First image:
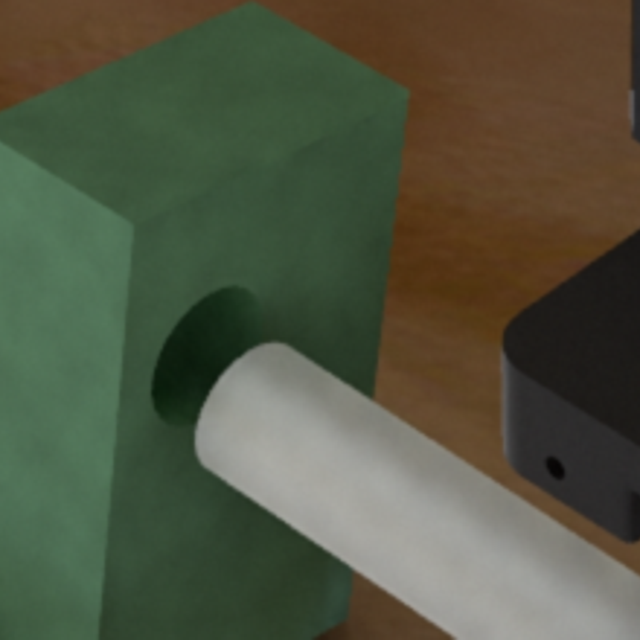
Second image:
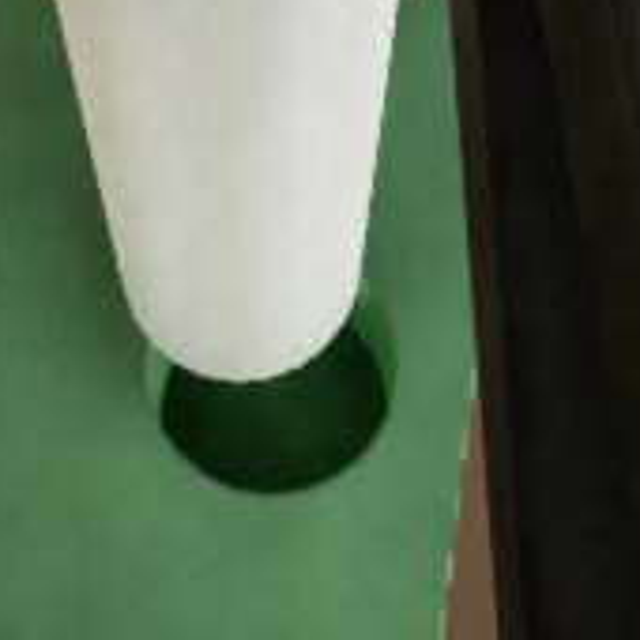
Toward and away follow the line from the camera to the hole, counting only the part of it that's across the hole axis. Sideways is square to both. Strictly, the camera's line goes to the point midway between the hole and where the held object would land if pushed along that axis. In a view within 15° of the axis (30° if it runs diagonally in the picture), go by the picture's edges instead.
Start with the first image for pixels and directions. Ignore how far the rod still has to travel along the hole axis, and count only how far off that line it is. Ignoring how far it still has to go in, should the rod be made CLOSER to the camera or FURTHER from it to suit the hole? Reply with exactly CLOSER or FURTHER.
CLOSER
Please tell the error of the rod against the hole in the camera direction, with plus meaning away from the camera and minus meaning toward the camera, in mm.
+7 mm
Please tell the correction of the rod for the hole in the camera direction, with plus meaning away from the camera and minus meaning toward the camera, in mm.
-7 mm
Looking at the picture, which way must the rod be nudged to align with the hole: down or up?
Up
